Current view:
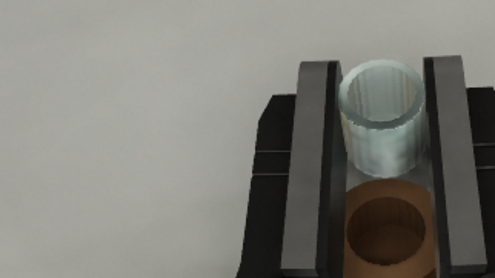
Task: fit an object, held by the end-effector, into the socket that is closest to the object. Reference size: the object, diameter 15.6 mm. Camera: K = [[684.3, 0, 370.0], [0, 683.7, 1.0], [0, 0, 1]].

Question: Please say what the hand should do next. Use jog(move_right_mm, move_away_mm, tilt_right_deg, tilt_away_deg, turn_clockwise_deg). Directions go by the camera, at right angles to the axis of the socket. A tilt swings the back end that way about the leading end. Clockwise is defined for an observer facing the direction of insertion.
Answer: jog(-1.8, -4.3, 0, 10, 0)
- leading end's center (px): [386, 143]
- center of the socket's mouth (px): [385, 229]
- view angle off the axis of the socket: 35.2°
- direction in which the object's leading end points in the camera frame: [0.07, 0.69, 0.72]

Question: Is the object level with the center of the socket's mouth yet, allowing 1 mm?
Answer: no
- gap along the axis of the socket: 21 mm
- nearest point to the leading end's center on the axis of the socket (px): [378, 161]
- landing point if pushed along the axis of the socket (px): [392, 211]
